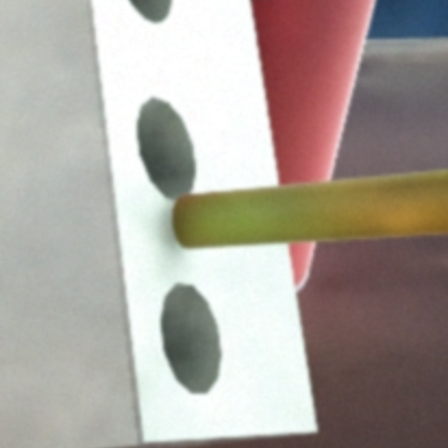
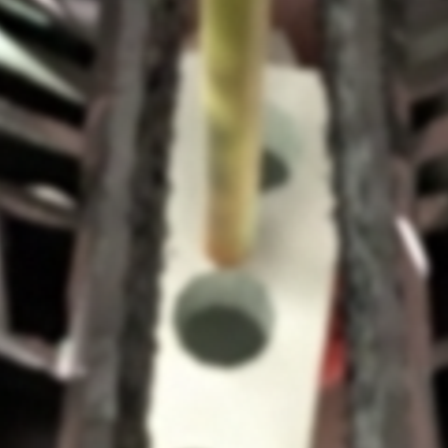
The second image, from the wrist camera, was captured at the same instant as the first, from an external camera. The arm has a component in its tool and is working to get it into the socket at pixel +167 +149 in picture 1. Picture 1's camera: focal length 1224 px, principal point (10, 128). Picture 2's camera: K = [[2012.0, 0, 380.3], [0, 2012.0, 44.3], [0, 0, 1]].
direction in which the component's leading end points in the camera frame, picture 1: [-0.79, 0.12, 0.60]
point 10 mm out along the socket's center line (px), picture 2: (226, 295)
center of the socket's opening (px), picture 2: (223, 318)
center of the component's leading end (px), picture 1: (185, 222)
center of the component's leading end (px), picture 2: (227, 245)
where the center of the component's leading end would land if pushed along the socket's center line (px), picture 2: (227, 247)
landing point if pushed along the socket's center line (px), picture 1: (181, 223)
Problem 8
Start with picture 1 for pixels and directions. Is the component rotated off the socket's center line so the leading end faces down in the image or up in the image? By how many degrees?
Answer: 8° up
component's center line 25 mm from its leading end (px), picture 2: (232, 146)
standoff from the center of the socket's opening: 0.6 mm
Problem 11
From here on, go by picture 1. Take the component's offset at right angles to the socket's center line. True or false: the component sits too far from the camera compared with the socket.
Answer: False
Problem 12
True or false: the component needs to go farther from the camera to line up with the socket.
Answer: True
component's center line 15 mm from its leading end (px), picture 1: (317, 211)
